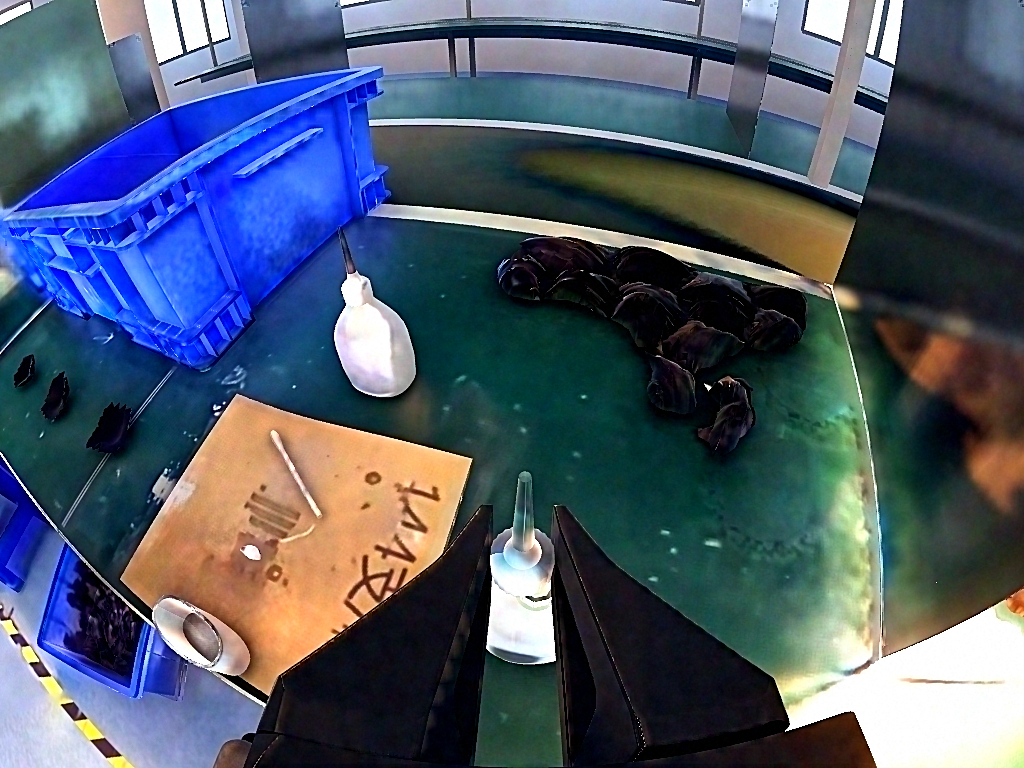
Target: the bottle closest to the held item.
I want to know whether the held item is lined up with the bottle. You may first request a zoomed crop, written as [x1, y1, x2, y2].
[420, 500, 590, 670]
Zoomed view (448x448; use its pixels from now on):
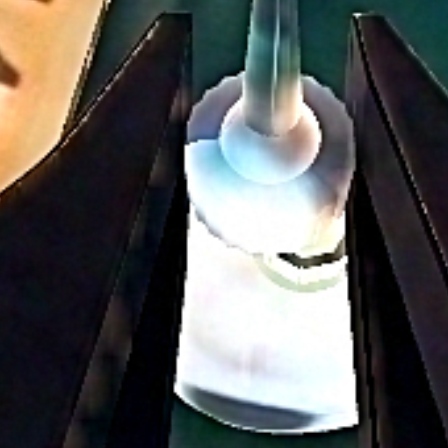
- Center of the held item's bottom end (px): (268, 179)
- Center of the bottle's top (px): (309, 220)
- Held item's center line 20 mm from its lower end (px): (271, 100)
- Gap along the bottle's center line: 26.0 mm
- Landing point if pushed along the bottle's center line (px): (267, 246)

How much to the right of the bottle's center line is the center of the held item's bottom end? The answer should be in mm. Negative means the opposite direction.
-4.7

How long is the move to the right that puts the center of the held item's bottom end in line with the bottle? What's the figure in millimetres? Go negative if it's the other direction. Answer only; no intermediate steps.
+4.7

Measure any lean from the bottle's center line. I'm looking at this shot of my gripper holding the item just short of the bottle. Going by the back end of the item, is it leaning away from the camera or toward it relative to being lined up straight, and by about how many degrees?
Away from the camera, 2°

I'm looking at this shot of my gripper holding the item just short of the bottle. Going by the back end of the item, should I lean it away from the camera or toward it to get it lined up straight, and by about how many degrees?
Toward the camera, 2°

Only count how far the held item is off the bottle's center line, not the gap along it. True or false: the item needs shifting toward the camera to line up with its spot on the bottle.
False
